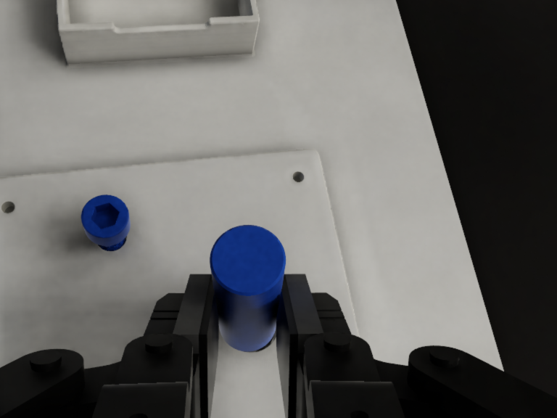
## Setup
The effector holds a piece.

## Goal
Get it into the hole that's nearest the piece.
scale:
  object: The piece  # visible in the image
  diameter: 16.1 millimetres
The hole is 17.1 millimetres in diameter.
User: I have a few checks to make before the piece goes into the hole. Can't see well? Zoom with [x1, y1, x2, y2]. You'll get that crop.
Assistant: [170, 250, 320, 400]
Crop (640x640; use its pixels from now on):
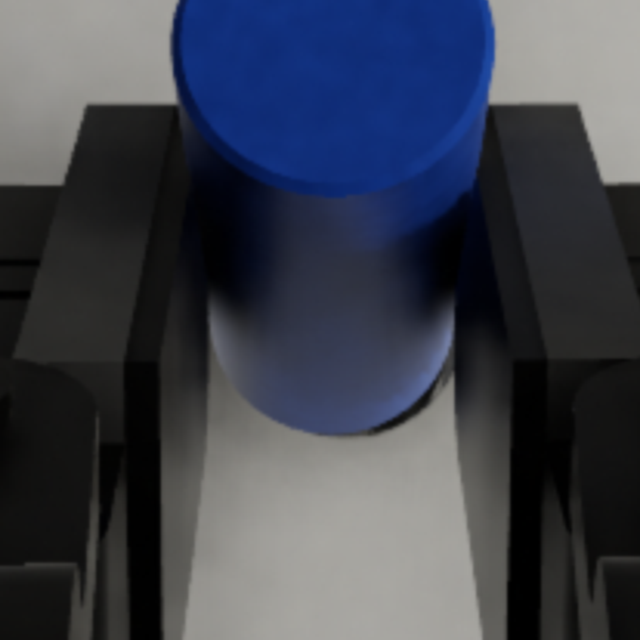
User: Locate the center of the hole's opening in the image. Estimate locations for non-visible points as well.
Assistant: [343, 312]
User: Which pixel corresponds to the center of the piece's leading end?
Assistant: [332, 314]
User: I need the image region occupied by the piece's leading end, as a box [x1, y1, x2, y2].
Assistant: [210, 198, 453, 436]
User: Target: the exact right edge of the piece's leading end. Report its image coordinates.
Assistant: [454, 314]
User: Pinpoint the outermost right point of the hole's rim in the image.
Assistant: [465, 315]
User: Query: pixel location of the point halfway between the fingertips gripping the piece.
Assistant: [331, 308]
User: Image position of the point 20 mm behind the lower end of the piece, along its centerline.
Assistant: [332, 221]
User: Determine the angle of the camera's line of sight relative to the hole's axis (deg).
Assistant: 13
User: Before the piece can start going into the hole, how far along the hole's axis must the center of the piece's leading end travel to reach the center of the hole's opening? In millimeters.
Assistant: Hard to tell when looking along the axis: probably 3 to 23 mm. A side view would help.
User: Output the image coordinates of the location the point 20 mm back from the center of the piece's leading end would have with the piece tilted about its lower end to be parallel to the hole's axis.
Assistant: [371, 251]
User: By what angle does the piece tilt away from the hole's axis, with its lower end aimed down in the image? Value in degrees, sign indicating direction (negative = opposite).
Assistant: 5
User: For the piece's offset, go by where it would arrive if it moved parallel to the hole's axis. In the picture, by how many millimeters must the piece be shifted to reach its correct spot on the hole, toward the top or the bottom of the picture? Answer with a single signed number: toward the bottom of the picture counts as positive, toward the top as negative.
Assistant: -2 mm
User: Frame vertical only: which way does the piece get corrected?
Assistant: Toward the top
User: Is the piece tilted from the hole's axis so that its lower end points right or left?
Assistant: right
